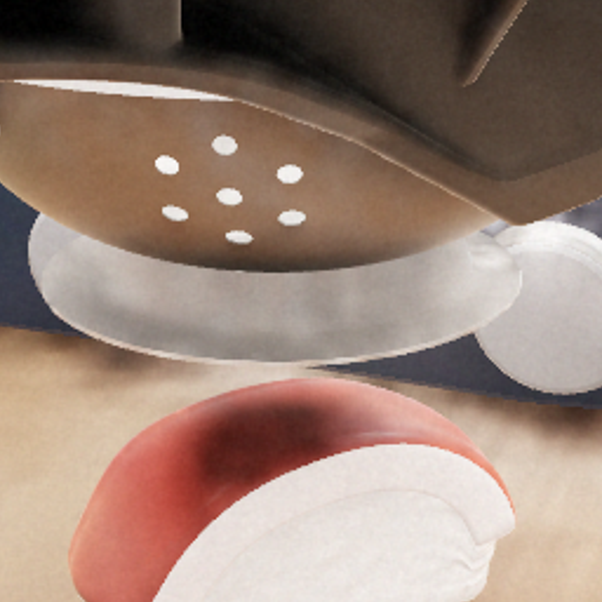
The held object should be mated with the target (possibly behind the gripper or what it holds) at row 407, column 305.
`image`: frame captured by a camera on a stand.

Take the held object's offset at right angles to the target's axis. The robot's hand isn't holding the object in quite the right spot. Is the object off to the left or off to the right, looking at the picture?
It's off to the left.

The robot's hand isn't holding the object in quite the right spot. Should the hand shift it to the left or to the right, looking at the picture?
It should shift it to the right.

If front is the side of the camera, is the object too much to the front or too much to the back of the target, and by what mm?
Too much to the front, 3.3 mm.

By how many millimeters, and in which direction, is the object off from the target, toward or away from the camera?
3.3 mm toward the camera

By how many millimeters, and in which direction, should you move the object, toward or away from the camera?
3.3 mm away from the camera
